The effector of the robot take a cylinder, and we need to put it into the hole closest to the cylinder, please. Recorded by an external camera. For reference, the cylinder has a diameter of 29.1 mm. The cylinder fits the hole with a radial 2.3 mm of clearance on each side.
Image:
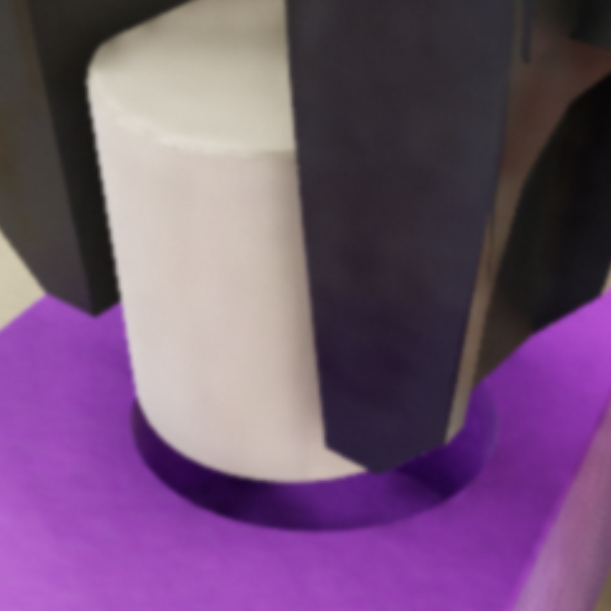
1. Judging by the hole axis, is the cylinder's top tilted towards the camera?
yes
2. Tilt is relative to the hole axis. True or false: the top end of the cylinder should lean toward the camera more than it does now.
False
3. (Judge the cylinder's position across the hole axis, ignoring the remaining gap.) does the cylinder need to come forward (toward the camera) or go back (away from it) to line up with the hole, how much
back, 1 mm
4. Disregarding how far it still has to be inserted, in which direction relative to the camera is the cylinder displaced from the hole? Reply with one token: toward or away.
toward
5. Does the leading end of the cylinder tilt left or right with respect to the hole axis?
right
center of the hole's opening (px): (317, 410)
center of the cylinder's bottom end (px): (302, 374)
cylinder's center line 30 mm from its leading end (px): (284, 63)
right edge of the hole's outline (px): (498, 413)
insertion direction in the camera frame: [-0.06, 0.83, 0.56]
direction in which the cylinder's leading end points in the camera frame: [-0.01, 0.78, 0.63]
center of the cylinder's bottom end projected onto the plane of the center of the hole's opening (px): (301, 418)
